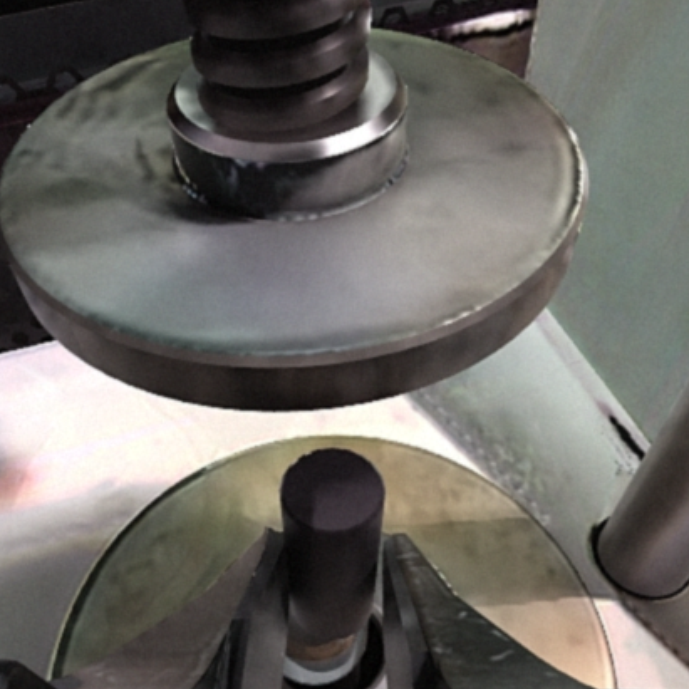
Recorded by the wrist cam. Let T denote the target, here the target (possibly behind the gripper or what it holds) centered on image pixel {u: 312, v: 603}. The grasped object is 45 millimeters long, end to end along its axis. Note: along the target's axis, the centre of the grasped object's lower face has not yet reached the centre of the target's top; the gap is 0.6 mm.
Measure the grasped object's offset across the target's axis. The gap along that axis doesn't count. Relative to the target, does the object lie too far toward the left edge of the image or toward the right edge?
It lies too far toward the right edge.
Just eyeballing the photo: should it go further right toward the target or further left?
It should go further left.
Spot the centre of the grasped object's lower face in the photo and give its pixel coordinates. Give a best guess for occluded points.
(332, 601)
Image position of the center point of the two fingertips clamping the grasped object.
(332, 527)
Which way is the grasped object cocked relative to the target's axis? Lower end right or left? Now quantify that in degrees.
Left, 1.3°
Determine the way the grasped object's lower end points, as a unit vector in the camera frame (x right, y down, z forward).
[0.00, 0.61, 0.79]
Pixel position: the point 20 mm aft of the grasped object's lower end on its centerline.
(332, 558)
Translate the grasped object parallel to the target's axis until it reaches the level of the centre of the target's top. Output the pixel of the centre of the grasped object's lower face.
(332, 602)
